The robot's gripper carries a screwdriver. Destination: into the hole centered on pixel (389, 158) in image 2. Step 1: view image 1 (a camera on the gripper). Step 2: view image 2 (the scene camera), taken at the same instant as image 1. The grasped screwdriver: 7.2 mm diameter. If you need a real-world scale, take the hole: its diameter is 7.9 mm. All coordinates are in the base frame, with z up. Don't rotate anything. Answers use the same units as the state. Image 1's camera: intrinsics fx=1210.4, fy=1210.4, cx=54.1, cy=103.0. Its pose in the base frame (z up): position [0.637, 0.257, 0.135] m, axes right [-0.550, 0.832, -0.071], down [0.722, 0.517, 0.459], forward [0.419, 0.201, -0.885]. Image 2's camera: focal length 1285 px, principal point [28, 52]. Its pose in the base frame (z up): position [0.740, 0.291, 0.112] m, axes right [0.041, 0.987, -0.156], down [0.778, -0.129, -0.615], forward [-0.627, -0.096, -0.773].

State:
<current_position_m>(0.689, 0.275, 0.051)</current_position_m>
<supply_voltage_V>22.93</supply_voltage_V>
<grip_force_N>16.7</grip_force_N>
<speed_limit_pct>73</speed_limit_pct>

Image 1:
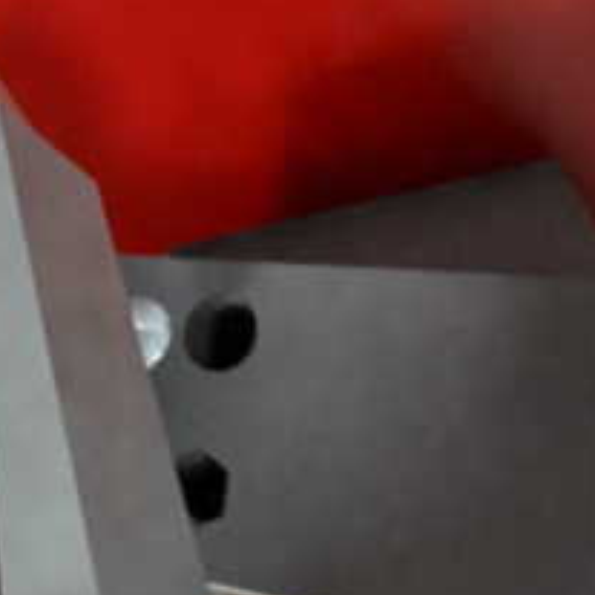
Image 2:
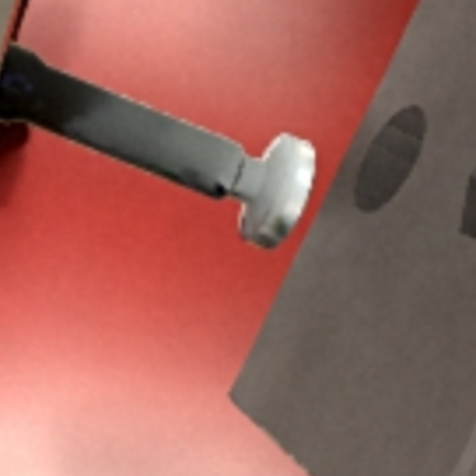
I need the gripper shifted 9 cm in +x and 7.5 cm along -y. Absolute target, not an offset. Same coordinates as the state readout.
(0.779, 0.200, 0.051)
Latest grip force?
16.7 N
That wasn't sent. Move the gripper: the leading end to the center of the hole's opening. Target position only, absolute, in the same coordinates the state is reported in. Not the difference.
(0.685, 0.282, 0.049)
